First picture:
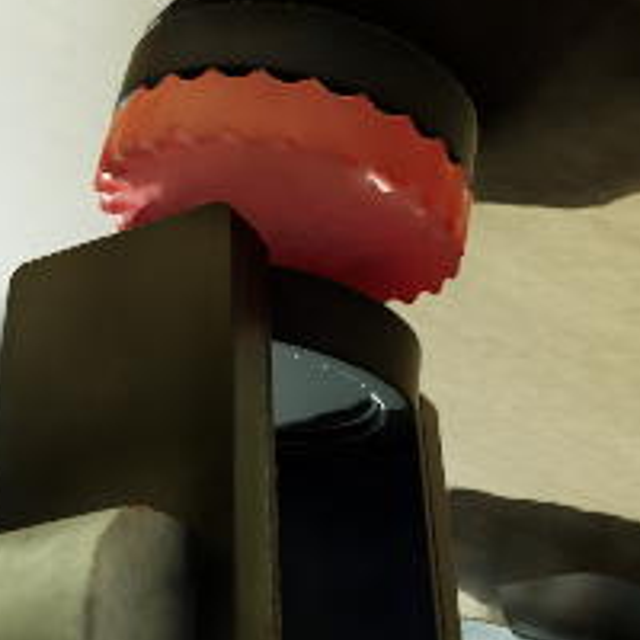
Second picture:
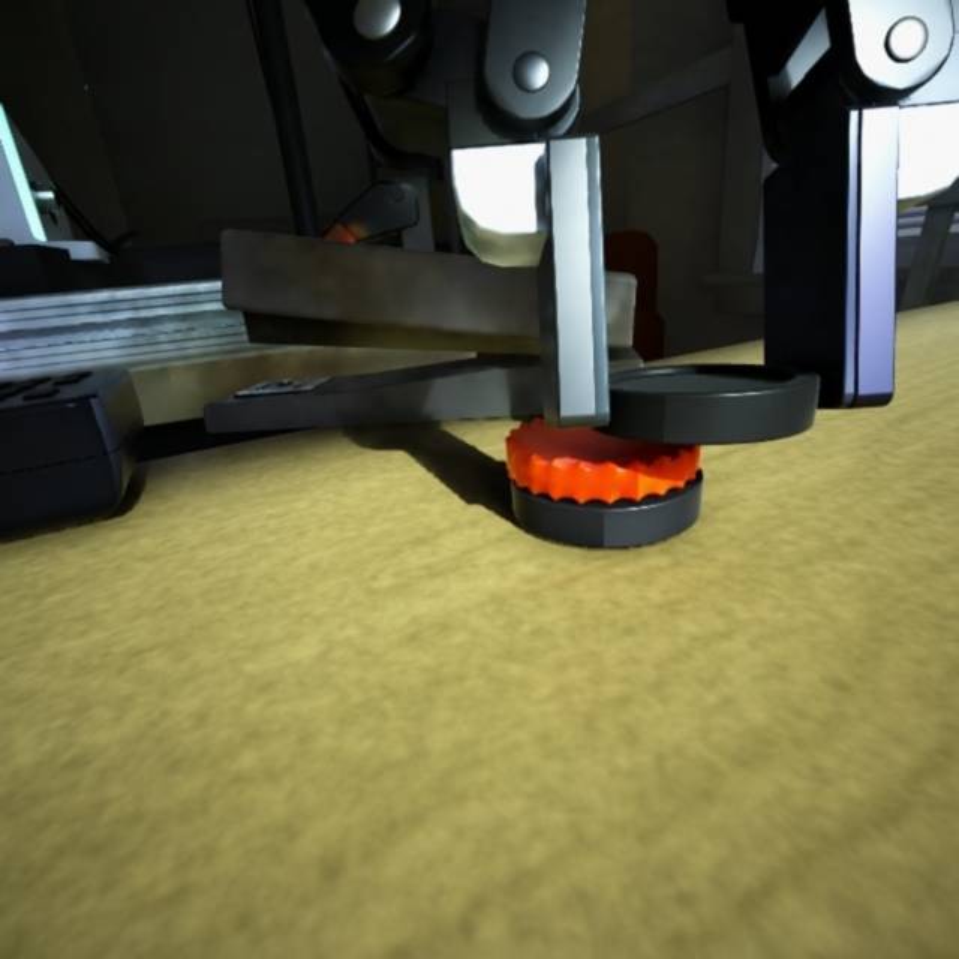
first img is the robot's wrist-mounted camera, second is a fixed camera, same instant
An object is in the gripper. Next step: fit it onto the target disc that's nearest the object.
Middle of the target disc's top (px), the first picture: (273, 234)
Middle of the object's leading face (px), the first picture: (250, 330)
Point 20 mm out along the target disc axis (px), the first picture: (219, 466)
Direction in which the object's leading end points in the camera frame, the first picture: [0.16, -0.84, 0.52]
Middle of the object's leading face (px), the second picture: (690, 419)
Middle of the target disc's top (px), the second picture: (599, 431)
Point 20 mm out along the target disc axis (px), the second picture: (598, 308)
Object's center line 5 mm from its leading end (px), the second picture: (692, 386)
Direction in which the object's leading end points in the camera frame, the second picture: [0.07, 0.95, 0.30]
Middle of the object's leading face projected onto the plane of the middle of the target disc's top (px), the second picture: (689, 440)
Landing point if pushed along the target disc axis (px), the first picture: (258, 297)
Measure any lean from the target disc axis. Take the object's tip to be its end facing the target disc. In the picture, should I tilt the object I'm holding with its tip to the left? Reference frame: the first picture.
No
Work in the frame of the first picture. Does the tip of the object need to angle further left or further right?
Further right
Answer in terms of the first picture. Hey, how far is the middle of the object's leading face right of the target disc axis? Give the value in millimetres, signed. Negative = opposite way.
0.0
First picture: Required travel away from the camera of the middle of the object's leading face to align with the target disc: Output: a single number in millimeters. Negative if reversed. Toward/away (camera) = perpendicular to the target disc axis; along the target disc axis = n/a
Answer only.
-14.8
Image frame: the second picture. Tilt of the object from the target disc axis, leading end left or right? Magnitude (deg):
0 degrees
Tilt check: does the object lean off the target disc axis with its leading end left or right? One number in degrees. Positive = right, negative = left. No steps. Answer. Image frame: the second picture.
0
